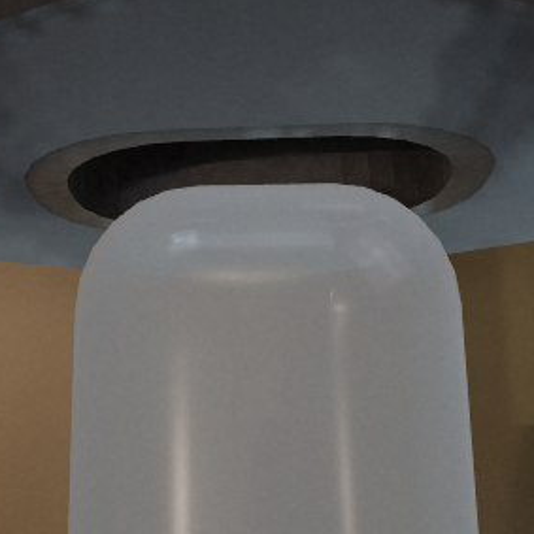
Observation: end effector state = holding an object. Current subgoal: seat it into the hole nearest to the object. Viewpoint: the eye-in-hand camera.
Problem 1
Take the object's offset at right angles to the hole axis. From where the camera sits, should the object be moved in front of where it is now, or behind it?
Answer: behind
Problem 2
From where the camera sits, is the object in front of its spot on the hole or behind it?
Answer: in front
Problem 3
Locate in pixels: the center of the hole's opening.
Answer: (260, 188)
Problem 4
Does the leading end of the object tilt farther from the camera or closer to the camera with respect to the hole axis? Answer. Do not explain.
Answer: closer
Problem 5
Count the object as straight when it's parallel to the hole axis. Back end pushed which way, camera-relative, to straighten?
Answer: Toward the camera.
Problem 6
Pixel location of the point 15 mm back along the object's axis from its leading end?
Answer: (268, 355)
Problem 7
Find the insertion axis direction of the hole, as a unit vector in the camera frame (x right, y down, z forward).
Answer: [-0.03, -0.92, 0.40]
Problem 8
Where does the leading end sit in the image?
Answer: (264, 188)
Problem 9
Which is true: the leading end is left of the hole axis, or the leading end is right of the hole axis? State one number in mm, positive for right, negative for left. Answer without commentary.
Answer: +0.4
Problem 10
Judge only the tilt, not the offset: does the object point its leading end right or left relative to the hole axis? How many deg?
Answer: 1° right
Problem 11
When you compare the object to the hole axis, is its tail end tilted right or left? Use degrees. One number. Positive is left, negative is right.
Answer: +1
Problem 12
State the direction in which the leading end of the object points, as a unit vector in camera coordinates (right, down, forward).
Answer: [-0.02, -0.96, 0.27]
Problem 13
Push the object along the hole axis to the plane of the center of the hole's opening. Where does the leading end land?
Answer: (264, 181)
